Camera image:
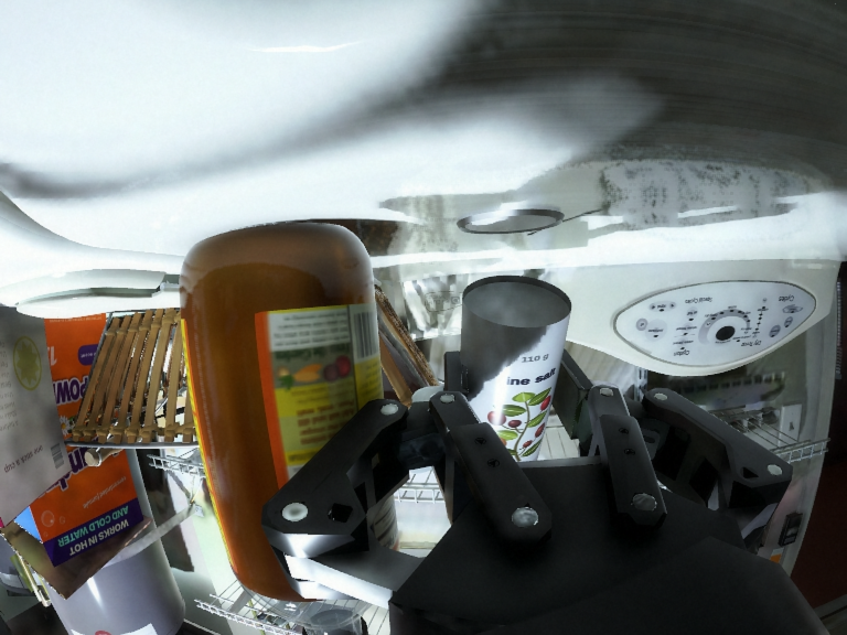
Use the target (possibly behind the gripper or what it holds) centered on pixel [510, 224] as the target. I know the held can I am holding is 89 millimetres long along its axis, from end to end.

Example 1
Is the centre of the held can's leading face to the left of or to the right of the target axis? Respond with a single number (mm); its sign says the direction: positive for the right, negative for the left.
0.4
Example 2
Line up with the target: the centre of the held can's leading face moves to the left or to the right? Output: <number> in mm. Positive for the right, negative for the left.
-0.4
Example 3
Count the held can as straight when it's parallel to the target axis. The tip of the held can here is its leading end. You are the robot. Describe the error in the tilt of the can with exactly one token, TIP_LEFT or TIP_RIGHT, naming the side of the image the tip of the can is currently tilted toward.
TIP_RIGHT
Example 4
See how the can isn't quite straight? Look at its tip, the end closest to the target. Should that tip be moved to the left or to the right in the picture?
Left
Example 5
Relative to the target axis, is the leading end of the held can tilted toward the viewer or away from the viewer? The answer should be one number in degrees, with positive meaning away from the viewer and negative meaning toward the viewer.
-27
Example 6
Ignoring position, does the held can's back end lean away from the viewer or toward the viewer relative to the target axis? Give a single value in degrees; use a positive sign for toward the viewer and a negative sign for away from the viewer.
-27
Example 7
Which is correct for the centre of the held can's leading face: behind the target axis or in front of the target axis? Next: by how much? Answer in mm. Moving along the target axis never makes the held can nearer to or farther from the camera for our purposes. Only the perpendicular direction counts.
Hard to tell from this view: probably between 6.0 mm in front and 4.0 mm behind. A closer look or another angle would help.
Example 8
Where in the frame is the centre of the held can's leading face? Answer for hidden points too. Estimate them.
(517, 298)
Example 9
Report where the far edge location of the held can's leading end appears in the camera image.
(519, 275)
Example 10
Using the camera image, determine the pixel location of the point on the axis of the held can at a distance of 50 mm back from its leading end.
(504, 400)
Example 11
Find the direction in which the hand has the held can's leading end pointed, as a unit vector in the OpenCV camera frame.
[-0.02, -0.86, -0.51]
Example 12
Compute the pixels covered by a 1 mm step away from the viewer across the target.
0.5
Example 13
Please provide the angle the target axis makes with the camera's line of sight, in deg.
80 degrees
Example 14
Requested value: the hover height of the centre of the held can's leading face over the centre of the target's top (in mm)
27.1 mm
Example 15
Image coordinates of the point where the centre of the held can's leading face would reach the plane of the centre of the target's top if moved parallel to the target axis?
(511, 224)
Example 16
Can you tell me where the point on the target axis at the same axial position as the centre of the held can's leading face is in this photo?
(516, 298)
